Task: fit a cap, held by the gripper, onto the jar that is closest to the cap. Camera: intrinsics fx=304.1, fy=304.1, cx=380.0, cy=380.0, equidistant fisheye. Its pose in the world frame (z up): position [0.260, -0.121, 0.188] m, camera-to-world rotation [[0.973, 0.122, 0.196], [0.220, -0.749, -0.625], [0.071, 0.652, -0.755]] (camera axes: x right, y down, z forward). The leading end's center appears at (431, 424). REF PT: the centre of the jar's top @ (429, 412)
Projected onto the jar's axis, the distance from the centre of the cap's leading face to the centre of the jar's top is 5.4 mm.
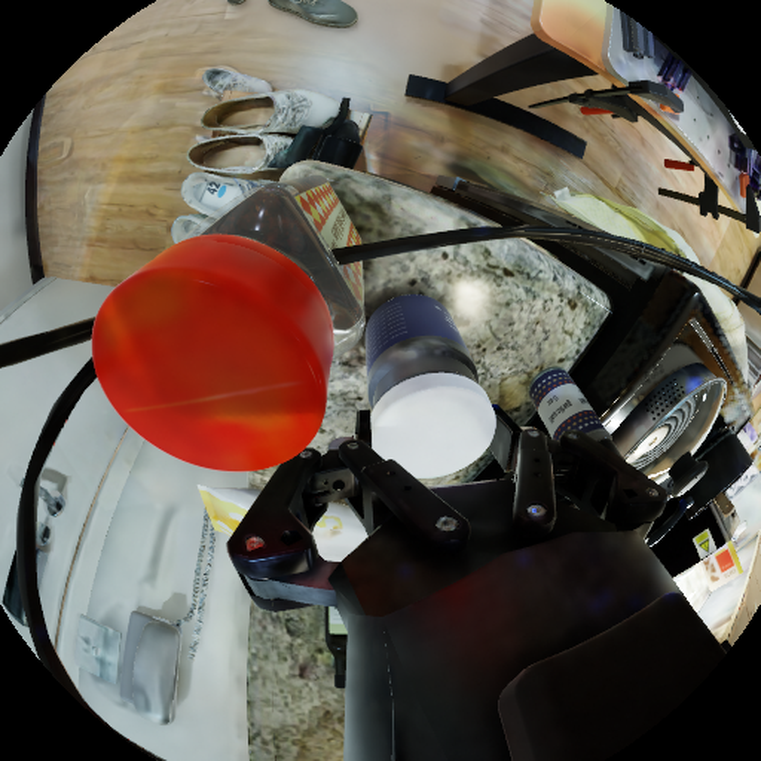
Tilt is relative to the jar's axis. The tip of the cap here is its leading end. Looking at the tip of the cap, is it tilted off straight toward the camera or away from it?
Away

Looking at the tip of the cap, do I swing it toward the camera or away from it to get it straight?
Toward

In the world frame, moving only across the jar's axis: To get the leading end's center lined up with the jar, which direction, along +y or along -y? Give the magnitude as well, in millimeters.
+y, 3.4 mm

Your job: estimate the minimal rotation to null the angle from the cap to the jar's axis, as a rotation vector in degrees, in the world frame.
[6, 3, 0]

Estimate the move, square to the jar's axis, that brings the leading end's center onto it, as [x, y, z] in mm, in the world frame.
[-1.4, 3.4, 0.0]

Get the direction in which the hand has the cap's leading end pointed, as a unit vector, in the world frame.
[0.06, -0.10, -0.99]

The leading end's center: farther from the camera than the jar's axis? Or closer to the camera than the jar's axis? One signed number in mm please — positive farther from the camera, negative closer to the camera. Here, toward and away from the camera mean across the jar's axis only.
3.6

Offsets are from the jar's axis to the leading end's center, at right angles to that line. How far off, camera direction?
3.6 mm too far from the camera.

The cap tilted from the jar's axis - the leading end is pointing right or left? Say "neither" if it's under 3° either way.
neither
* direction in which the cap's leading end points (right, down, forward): [-0.03, -0.57, 0.82]
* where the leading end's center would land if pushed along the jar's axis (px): (429, 417)
